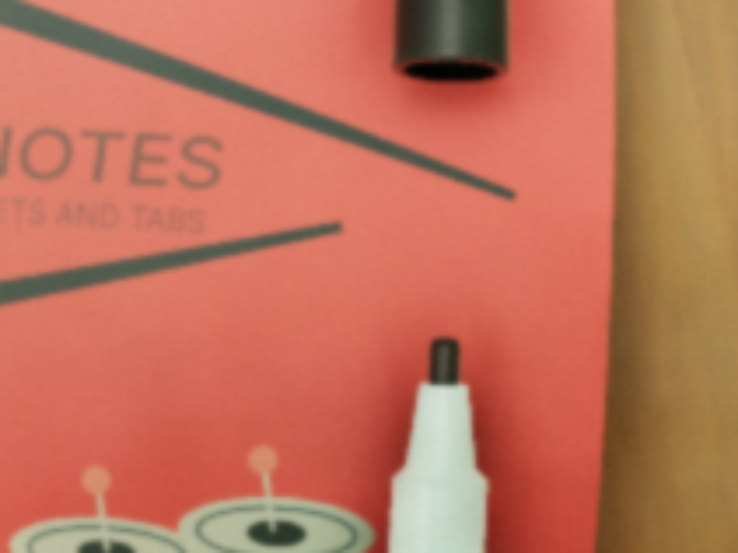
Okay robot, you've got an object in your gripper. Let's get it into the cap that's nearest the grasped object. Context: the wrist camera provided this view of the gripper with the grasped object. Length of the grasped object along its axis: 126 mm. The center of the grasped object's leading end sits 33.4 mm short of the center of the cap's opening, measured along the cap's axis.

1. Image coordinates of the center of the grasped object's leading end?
(445, 337)
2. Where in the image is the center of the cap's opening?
(450, 71)
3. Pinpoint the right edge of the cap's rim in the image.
(499, 72)
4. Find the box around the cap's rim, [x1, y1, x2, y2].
[402, 60, 498, 81]
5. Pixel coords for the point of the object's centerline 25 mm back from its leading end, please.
(436, 534)
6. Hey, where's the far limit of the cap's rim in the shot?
(450, 81)
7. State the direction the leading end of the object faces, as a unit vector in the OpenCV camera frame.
[0.04, -1.00, 0.08]
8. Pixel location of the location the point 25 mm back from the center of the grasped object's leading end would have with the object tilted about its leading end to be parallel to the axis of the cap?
(433, 533)
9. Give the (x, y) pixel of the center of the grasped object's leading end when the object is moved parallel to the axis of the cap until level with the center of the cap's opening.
(454, 75)
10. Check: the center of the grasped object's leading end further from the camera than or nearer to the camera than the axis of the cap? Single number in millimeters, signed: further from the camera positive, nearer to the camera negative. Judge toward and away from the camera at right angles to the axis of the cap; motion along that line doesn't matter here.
2.3
